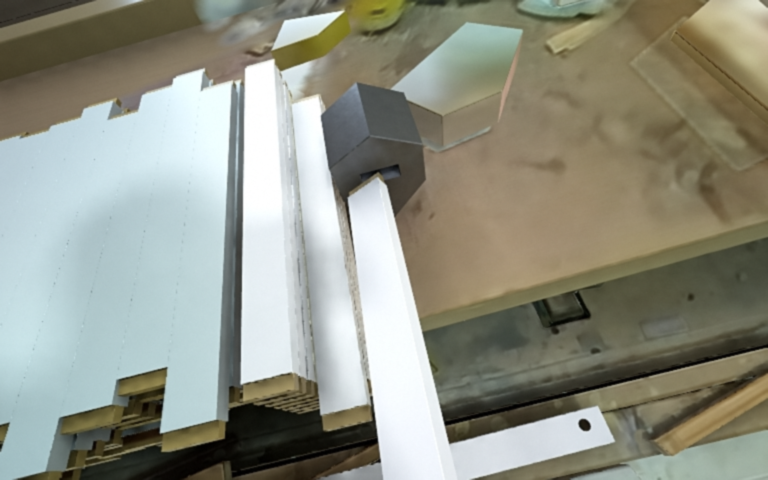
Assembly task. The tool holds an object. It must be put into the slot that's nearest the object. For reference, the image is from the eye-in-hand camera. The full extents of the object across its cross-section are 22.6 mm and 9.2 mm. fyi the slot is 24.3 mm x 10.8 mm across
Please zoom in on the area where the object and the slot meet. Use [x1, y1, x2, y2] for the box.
[260, 100, 470, 310]
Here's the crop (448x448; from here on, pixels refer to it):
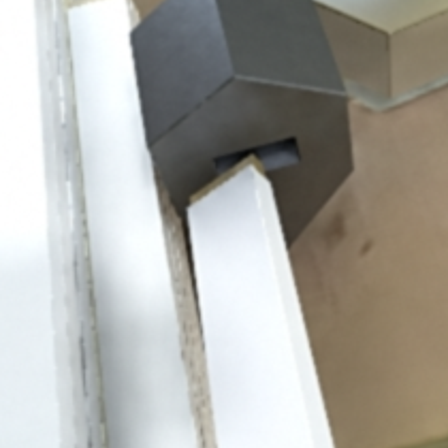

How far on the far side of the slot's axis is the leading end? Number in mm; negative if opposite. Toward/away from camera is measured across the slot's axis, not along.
1.3

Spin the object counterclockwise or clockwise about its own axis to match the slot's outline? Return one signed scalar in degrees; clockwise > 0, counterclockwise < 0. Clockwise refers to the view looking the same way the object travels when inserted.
26

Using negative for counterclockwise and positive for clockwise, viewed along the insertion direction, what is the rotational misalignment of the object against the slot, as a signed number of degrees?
-26°

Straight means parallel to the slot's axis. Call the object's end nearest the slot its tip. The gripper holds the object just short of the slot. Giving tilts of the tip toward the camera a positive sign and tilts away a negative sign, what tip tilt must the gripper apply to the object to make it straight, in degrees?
+9°

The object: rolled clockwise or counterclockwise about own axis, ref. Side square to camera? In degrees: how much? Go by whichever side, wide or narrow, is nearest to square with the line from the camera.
31 degrees counterclockwise

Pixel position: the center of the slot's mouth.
(256, 160)

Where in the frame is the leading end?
(225, 180)

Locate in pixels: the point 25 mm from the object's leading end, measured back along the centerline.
(236, 242)

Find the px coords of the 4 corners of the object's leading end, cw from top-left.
(189, 197), (251, 153), (262, 163), (200, 206)

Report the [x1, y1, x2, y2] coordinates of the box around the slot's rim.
[211, 136, 300, 183]

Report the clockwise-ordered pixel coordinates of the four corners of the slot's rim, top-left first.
(211, 158), (295, 136), (300, 161), (219, 183)

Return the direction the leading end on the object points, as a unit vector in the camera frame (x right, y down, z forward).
[-0.15, -0.74, 0.65]

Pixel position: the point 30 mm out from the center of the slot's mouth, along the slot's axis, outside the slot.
(278, 244)

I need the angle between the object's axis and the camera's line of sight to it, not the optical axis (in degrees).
40

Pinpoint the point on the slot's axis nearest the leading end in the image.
(259, 169)

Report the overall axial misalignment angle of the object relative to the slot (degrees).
9
